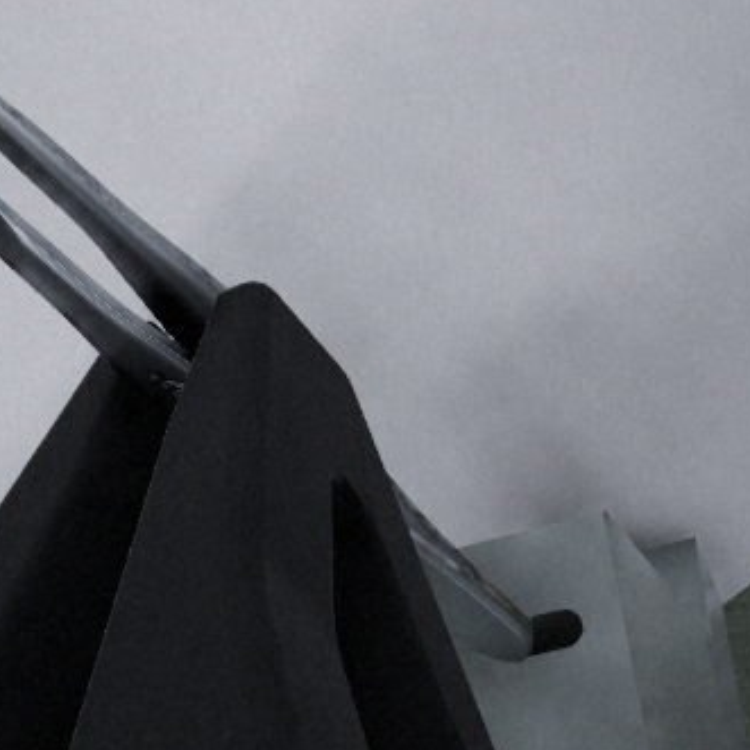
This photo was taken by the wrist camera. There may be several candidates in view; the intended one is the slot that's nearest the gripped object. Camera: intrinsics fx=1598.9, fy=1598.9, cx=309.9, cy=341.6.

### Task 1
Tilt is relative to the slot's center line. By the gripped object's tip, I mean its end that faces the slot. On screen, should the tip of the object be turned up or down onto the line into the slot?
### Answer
up

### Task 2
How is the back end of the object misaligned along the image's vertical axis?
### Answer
Tilted up

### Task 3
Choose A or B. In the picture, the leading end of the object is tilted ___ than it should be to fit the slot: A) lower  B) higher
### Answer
A

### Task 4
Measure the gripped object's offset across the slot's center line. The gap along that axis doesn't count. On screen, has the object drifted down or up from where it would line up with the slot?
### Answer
Down

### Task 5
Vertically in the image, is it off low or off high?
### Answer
Low

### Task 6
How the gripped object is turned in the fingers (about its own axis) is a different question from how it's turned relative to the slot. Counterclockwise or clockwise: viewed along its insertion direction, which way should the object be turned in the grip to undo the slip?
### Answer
It should be turned counterclockwise in the grip.

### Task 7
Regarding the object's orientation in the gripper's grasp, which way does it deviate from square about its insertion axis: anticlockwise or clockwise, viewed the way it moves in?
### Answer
Clockwise

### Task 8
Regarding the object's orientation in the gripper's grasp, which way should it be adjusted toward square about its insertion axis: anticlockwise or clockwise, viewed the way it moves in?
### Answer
Anticlockwise

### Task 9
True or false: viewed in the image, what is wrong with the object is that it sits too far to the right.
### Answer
False

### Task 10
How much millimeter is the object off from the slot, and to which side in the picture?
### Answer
2 mm to the left

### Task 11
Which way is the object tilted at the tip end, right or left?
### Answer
Right

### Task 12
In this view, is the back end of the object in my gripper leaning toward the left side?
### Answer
Yes
